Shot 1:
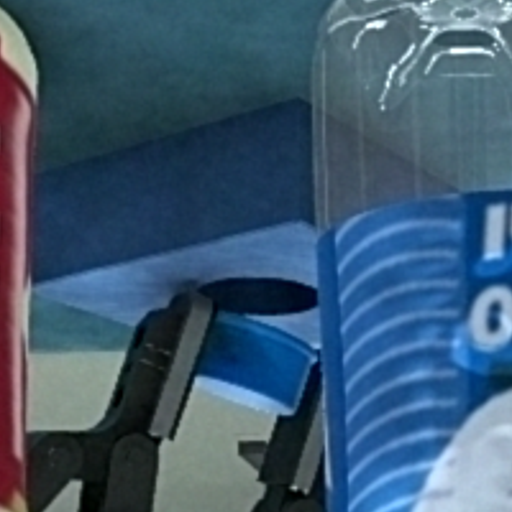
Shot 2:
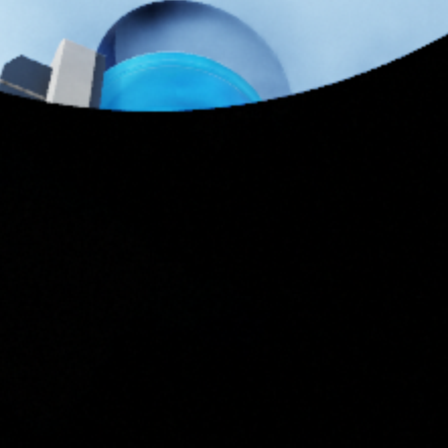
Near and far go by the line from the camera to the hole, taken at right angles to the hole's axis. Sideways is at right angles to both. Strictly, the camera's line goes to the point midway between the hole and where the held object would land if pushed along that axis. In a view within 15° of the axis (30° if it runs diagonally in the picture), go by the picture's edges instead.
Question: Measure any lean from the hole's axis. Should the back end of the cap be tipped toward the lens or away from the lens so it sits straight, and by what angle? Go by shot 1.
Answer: Toward the lens, 3°
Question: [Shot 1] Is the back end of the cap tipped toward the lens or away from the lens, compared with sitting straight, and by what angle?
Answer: Away from the lens, 3°
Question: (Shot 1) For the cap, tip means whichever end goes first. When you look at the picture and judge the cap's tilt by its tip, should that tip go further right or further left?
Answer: The tip should go further left.
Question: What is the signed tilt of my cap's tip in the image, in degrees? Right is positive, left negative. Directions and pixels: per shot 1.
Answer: 18°
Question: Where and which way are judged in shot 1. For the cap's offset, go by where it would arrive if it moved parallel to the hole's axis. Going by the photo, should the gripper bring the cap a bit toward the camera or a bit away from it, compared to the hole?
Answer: A bit away from the camera, 3 mm.
